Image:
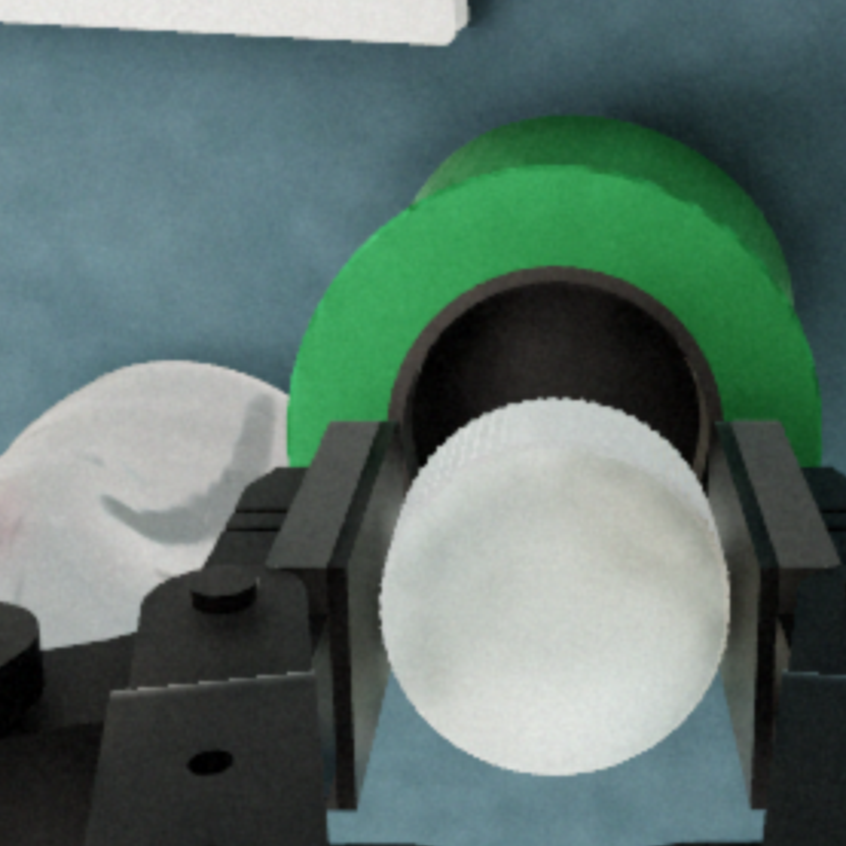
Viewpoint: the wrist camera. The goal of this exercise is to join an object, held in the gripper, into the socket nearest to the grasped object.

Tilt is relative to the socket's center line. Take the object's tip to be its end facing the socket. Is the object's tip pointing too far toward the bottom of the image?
No

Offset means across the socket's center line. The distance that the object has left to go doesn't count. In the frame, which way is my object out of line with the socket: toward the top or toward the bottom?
bottom
